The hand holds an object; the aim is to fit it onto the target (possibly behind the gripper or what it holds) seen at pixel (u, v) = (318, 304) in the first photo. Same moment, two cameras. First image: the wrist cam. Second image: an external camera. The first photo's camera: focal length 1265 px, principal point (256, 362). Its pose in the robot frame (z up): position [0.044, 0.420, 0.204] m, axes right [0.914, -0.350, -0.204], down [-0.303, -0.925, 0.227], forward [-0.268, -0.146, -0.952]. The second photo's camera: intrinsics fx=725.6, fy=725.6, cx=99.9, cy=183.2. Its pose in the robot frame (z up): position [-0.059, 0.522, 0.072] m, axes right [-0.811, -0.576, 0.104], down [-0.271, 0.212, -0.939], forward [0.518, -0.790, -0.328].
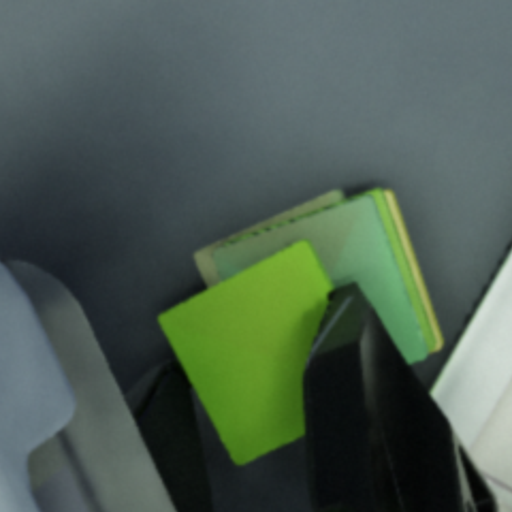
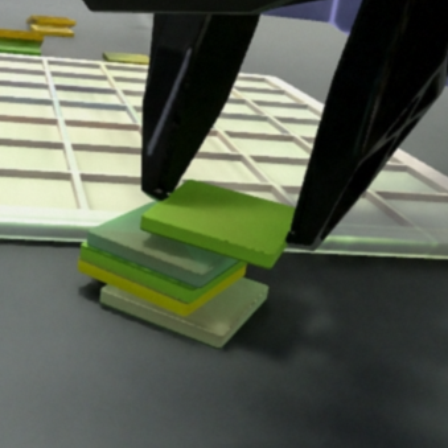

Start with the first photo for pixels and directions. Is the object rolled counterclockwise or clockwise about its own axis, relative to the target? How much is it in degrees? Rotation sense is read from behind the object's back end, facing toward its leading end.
counterclockwise, 8.0°

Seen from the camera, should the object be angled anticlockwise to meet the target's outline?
No

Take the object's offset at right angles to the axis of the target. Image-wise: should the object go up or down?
Up

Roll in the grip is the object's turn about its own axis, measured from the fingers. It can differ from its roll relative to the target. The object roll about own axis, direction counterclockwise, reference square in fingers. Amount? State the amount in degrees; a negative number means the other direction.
5.7

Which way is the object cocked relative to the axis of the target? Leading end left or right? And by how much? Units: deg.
right, 1.5°

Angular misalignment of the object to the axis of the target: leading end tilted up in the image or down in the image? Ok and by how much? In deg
down, 1.0°
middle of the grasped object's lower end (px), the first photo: (274, 351)
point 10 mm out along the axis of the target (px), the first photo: (307, 317)
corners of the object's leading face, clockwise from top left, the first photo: (161, 313), (308, 236), (389, 391), (241, 461)
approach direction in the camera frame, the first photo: [0.20, -0.23, 0.95]
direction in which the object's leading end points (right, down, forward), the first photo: [0.23, -0.21, 0.95]
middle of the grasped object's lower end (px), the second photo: (224, 226)
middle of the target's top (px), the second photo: (175, 232)
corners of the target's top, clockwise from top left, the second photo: (85, 230), (154, 199), (261, 235), (203, 274)
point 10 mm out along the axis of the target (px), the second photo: (182, 187)
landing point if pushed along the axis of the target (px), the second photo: (221, 239)
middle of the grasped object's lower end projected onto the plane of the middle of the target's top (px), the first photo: (277, 347)
